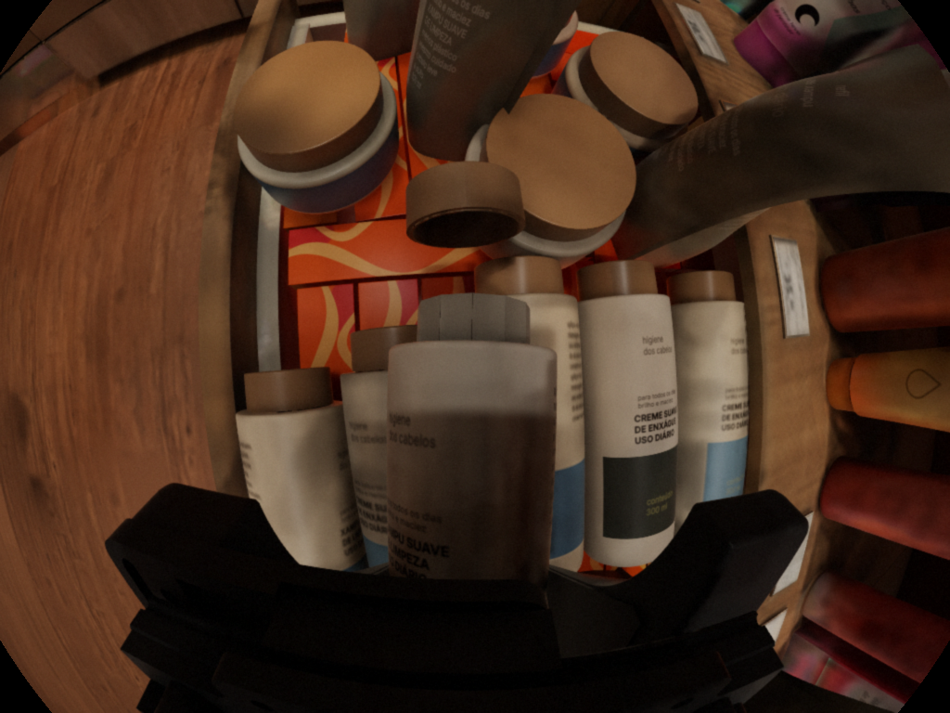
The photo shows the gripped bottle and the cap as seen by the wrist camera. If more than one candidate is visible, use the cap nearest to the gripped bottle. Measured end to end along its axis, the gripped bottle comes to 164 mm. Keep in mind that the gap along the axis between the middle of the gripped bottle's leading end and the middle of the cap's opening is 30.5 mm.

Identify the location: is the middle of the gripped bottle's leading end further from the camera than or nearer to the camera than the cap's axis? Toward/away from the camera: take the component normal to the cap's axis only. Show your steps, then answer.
Leading end at (473, 307), cap at (466, 231)
Gap along the axis ≈ 30.5 mm
Pushed straight in, it lands at (467, 226)
Its miss has a component of 5.2 px nearer to the camera
Scale that way ≈ 0.88 px/mm
Offset = 5.2 / 0.88 = 5.9 mm
Answer: Nearer
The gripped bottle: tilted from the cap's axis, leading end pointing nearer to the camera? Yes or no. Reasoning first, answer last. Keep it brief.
If it were straight, the gripped bottle would be seen about 82° from end-on
It's seen about 77° from end-on
Its rear end leans 82 - 77 = 5° nearer to the camera, so its leading end points further from the camera
Answer: No
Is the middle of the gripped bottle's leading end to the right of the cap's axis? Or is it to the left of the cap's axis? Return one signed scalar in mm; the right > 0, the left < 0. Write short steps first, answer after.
Leading end at (473, 307), cap at (466, 231)
Gap along the axis ≈ 30.5 mm
Pushed straight in, it lands at (467, 226)
Its miss has a component of 1.6 px to the right
Scale that way ≈ 2.67 px/mm
Offset = 1.6 / 2.67 = 0.6 mm
Answer: 0.6
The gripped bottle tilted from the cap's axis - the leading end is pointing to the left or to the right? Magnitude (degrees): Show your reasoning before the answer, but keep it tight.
Leading end at (473, 307)
50 mm back along its center line: (470, 450)
If it were straight, that would be at (484, 447)
The difference has a component of 13.7 px to the left
At about 2.84 px/mm, that's 13.7 / 2.84 = 4.8 mm
Its rear end leans asin(4.8 / 50) = 6° that way, so its leading end points to the right
Answer: 6 degrees right
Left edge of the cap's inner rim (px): (412, 236)
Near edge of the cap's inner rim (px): (464, 211)
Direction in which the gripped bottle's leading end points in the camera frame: [0.02, -1.00, 0.10]
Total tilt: 7 degrees
